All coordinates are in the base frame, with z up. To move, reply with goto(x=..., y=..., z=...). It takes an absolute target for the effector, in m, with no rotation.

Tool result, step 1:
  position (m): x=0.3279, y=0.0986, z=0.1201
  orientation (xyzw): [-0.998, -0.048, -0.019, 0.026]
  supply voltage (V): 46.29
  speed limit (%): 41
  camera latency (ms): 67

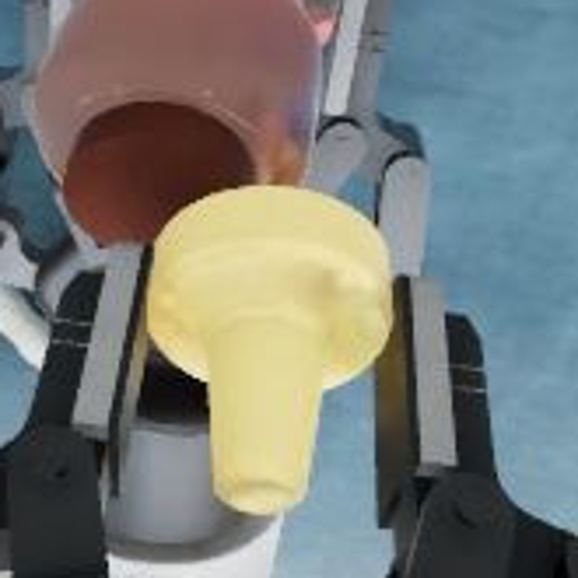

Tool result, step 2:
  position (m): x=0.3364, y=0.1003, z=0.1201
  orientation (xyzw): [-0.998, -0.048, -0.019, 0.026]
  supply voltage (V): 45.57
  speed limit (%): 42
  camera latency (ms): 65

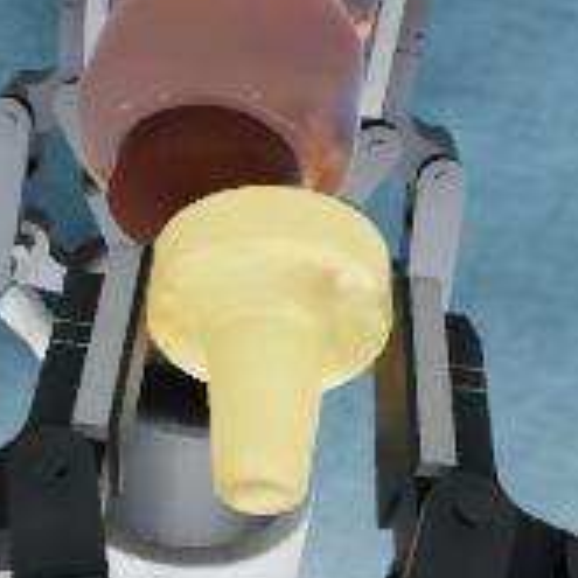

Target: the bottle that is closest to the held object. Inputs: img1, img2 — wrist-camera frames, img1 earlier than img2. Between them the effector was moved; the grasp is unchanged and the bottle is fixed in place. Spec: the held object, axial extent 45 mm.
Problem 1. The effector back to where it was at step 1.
goto(x=0.3279, y=0.0986, z=0.1201)
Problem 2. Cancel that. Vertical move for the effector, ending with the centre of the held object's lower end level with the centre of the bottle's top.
goto(x=0.3364, y=0.1003, z=0.1055)
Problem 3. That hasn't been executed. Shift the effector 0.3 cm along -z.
goto(x=0.3364, y=0.1003, z=0.1171)
